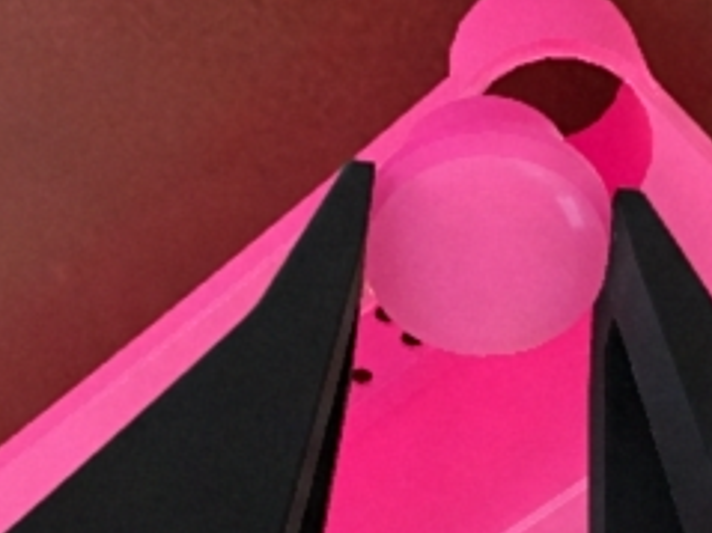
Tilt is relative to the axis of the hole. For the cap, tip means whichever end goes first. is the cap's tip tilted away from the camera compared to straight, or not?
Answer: no
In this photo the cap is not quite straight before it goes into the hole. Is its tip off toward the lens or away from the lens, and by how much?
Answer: Toward the lens, 5°
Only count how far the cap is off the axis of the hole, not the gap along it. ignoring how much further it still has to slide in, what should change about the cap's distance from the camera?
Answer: make it closer
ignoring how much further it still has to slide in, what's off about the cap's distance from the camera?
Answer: it's too far
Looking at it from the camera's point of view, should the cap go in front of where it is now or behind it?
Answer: front
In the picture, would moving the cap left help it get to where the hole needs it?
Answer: No
